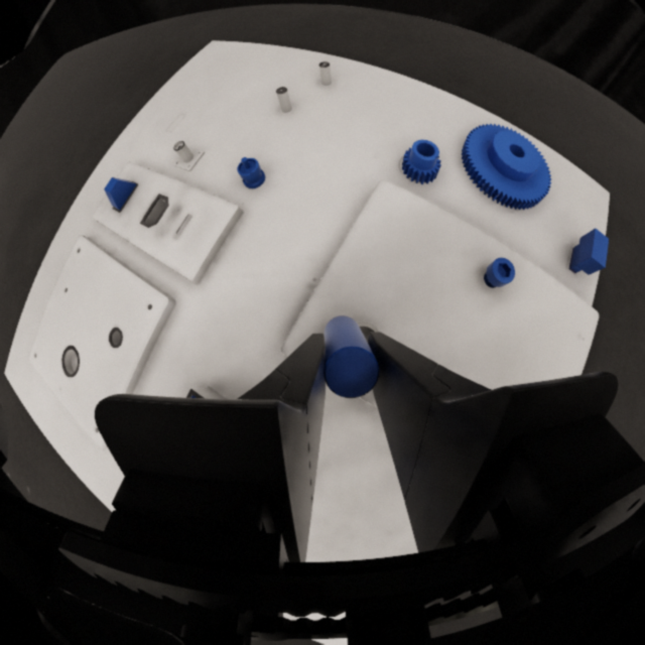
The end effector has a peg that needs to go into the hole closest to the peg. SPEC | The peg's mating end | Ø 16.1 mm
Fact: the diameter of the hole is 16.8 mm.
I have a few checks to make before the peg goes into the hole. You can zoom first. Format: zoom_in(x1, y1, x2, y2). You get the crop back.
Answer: zoom_in(250, 250, 430, 430)
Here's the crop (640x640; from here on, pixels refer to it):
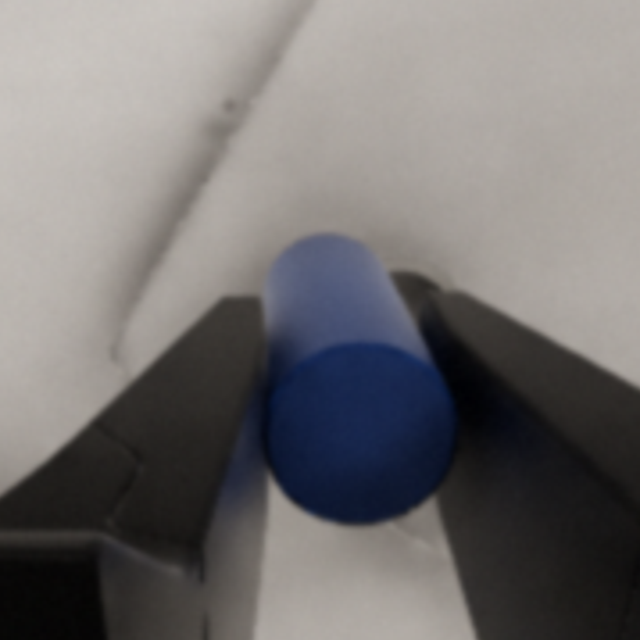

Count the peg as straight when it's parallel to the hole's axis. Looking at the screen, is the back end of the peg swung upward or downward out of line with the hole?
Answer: downward

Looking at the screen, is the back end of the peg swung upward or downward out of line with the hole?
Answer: downward

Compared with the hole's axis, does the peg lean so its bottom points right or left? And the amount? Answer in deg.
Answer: 5 deg left

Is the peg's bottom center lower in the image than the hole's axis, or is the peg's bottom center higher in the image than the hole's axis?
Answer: higher

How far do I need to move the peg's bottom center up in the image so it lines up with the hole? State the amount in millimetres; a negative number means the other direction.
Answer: -2.7
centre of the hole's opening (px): (401, 321)
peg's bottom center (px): (327, 296)
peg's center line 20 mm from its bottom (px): (338, 340)
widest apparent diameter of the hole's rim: 129 px
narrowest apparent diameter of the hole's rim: 128 px
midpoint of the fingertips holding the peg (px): (328, 344)
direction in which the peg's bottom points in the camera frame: [0.00, -0.20, 0.98]
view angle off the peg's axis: 14 deg
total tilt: 20 deg
